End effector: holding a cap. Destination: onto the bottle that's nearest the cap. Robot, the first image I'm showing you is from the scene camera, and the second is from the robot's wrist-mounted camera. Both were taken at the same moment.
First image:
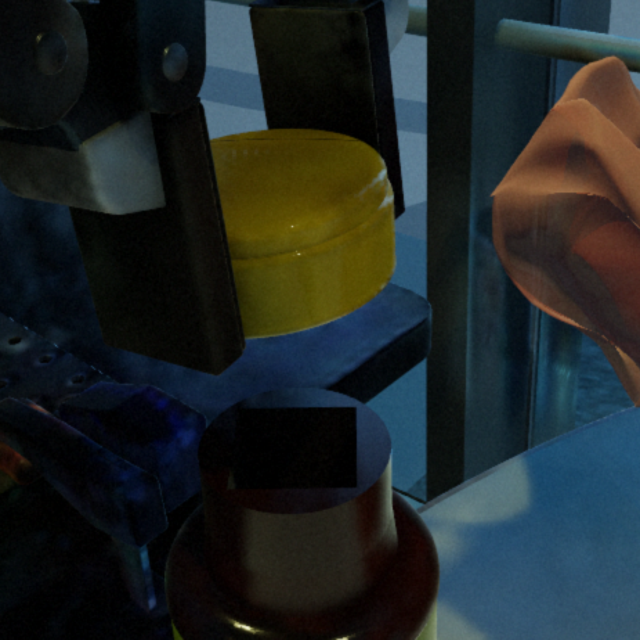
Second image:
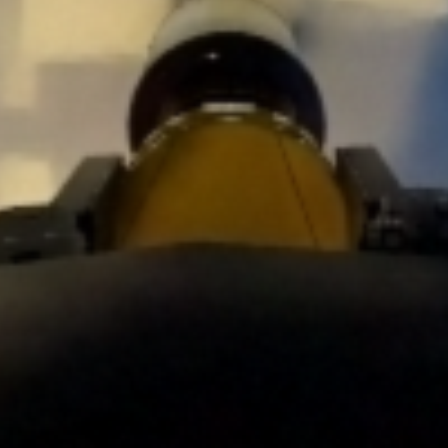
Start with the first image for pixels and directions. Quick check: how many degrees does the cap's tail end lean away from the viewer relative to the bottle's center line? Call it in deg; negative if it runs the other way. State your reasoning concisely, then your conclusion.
If it were straight, the cap would be seen about 60° from end-on
It's seen about 63° from end-on
Its tail end leans 63 - 60 = 3° away from the viewer, so its leading end points toward the viewer
Answer: 3

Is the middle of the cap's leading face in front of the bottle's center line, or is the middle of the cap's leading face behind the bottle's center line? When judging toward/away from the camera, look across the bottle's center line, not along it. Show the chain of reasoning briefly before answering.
The first image: leading end at (267, 270), bottle at (295, 446)
The second image: leading end at (229, 211), bottle at (229, 164)
Let g be the gap along the axis, d the offset away from the first image's camera, and s the offset to the right in the first image
s ≈ -2.6 mm
In the first image it looks 26.9 mm out along the axis: 0.77 g + 0.64 d + 0.01 s = 26.9
In the second image it looks -0.6 mm across the axis (right is positive): 0.82 d + 0.57 s = -0.6
Solving: g = 34.1 mm, d = 1.1 mm
Answer: behind

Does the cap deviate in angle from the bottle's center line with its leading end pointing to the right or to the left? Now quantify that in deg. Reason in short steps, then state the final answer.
Leading end at (267, 270)
10 mm back along its center line: (258, 211)
If it were straight, that would be at (263, 212)
The difference has a component of 4.8 px to the left
At about 6.65 px/mm, that's 4.8 / 6.65 = 0.7 mm
Its tail end leans asin(0.7 / 10) = 4° that way, so its leading end points to the right
Answer: right, 4°
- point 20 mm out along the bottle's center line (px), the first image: (289, 348)
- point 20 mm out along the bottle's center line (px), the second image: (231, 197)
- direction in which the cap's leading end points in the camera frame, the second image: [-0.06, -0.16, 0.99]
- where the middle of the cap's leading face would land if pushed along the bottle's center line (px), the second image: (226, 153)
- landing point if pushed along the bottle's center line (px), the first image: (279, 443)
